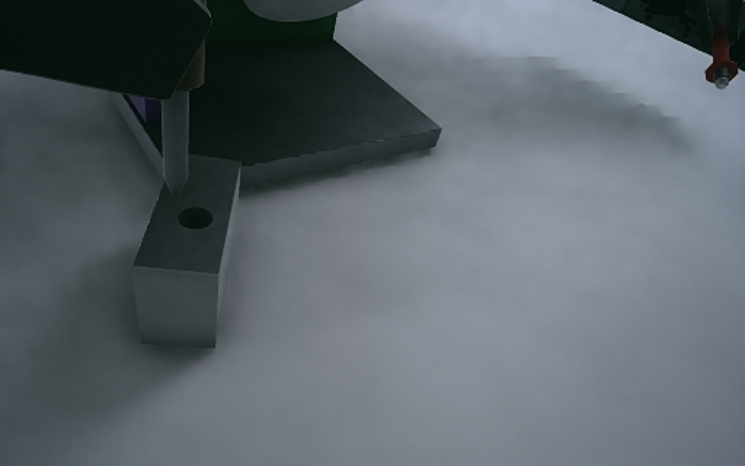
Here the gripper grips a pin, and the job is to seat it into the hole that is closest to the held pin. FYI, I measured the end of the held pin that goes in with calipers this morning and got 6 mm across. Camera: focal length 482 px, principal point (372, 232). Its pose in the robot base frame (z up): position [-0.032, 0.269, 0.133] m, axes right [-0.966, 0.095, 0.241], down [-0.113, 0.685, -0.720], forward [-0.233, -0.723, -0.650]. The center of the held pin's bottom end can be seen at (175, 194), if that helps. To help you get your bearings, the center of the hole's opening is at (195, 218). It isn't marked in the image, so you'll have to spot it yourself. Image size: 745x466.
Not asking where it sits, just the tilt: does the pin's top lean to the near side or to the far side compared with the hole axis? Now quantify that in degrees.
Near side, 1 degree
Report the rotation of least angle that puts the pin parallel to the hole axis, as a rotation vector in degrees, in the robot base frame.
[0, 1, 0]
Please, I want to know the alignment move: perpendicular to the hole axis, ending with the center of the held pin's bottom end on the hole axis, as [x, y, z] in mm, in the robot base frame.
[-5.2, 0.1, 0.0]
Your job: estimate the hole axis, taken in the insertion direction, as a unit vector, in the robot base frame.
[0.00, 0.00, -1.00]
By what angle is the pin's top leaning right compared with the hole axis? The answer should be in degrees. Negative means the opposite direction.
1
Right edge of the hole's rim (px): (212, 218)
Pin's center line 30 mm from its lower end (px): (175, 95)
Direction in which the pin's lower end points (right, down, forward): [-0.26, 0.71, 0.65]
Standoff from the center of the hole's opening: 8 mm
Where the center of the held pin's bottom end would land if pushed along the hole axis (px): (176, 215)
